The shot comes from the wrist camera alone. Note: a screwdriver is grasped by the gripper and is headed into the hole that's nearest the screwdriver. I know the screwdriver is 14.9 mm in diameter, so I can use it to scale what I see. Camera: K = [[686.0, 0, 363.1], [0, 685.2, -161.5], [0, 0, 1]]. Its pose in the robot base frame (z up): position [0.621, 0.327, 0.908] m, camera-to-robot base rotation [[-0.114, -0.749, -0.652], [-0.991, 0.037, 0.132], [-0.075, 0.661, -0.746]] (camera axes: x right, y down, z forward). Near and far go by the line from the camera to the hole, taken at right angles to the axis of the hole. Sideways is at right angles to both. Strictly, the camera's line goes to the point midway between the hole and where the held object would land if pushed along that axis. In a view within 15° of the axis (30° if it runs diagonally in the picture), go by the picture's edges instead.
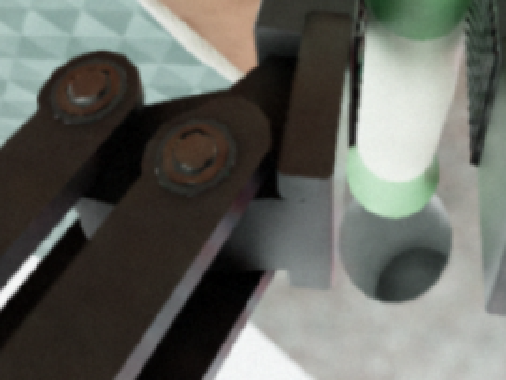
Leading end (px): [391, 172]
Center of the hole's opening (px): [394, 236]
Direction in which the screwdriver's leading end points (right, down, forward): [-0.03, 0.73, 0.69]
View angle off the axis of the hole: 21°
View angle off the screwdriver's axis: 21°
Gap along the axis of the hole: 10 mm
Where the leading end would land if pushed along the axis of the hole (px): [401, 197]
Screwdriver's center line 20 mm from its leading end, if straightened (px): [369, 111]
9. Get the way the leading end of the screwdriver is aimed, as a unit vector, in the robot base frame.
[-0.99, 0.15, -0.03]
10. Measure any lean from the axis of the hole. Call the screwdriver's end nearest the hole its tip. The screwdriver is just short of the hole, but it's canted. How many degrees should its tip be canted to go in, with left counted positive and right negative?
-11°
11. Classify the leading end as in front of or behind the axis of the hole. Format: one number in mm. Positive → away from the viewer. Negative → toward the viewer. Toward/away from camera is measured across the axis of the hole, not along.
5
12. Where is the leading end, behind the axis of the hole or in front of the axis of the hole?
Behind
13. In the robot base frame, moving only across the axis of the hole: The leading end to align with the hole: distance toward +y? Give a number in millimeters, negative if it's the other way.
1
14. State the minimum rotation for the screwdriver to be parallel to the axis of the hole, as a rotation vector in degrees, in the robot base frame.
[0, 2, 13]
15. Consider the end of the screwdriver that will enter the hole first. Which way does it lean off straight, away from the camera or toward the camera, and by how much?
Away from the camera, 7°
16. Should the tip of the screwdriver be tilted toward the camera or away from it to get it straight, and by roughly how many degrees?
Toward the camera, 7°
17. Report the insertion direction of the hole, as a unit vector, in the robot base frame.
[-1.00, -0.07, 0.00]
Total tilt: 13°
